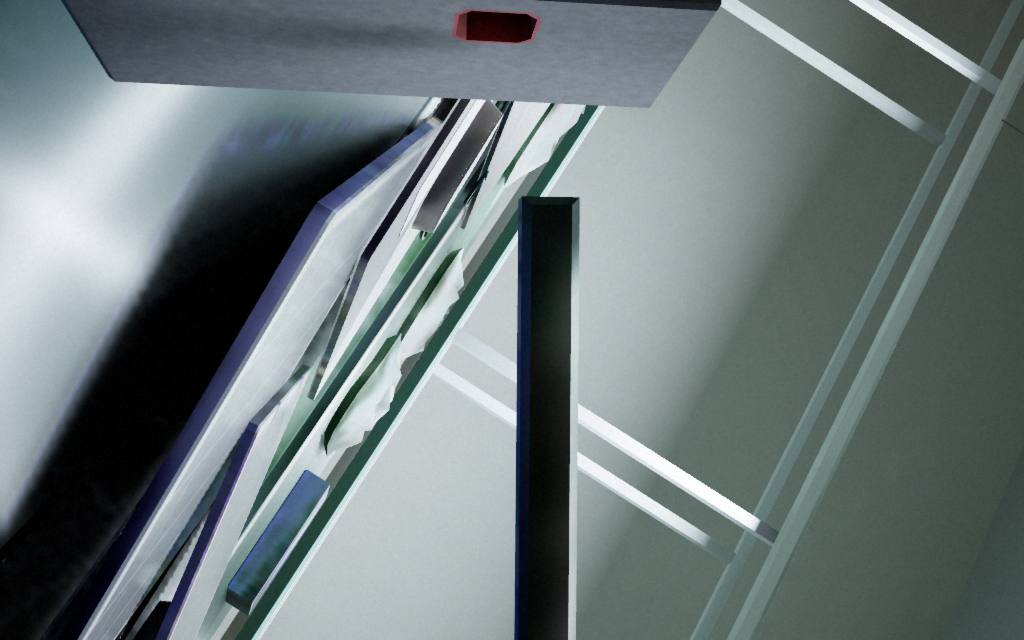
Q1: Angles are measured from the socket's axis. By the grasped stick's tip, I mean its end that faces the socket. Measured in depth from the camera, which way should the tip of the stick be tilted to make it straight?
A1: Away from the camera

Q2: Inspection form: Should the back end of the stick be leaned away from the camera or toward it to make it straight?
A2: The back end should be leaned 8.6° toward the camera.

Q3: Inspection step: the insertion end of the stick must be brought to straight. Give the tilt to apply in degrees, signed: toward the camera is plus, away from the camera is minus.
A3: -8.6°

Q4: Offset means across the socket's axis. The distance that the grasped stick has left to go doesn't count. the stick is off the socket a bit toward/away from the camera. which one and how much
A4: away, 4 mm

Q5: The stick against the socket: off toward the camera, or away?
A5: away

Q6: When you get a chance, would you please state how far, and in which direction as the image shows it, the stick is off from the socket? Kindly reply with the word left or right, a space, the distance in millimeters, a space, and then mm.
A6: right 5 mm

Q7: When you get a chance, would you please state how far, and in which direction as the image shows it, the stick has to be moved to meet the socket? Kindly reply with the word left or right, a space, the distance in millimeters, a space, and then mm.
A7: left 5 mm

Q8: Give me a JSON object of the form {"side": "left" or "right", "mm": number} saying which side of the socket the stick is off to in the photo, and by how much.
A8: {"side": "right", "mm": 5}
